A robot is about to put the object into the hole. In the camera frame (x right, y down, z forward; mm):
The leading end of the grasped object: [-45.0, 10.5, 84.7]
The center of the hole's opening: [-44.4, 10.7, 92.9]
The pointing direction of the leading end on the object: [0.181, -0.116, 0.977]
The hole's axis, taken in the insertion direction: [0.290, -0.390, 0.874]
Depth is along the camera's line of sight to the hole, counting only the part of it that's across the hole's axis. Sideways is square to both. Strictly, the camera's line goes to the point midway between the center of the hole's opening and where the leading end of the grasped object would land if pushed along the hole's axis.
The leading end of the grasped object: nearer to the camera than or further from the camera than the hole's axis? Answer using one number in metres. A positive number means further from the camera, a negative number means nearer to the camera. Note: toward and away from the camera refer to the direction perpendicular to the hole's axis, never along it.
-0.0033
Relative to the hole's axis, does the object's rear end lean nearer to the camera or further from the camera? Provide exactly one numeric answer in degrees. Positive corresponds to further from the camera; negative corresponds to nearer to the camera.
-15
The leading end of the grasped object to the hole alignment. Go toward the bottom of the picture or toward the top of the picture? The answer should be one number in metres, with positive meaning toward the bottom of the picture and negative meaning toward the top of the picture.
0.0020
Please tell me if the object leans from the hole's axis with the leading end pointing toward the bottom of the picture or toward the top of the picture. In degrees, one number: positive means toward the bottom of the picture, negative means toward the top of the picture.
10
